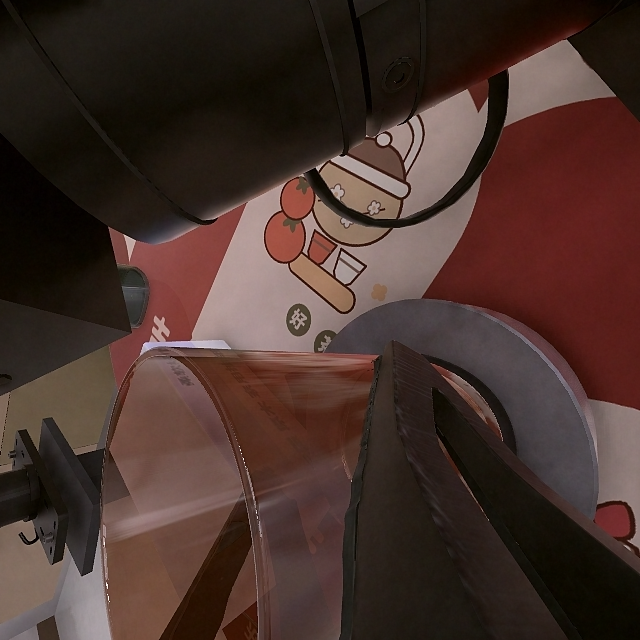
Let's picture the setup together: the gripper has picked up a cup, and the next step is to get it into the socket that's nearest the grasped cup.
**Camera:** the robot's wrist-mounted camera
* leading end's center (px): (411,444)
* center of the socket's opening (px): (415,442)
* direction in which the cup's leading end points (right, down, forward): [0.70, 0.07, 0.71]
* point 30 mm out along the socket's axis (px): (376,467)
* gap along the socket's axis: 4 mm
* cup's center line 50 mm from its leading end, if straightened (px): (329,498)
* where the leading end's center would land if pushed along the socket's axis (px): (415,442)

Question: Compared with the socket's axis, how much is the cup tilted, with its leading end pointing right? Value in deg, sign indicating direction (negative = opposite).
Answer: +7

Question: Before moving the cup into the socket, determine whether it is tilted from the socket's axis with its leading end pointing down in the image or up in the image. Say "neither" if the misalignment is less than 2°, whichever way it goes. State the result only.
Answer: down

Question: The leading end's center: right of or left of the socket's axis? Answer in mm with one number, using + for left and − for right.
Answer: 0
